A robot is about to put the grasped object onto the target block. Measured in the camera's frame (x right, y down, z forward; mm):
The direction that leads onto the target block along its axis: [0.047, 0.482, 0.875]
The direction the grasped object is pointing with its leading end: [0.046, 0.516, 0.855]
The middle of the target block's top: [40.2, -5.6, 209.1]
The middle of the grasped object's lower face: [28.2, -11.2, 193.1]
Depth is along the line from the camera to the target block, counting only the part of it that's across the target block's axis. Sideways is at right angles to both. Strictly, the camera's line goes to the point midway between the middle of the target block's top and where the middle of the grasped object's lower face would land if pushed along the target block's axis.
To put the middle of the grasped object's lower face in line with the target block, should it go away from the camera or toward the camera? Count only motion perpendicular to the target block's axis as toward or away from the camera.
Away
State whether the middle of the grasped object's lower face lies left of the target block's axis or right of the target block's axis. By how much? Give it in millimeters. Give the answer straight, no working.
10.2 mm left
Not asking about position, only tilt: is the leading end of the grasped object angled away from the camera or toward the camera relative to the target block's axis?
Toward
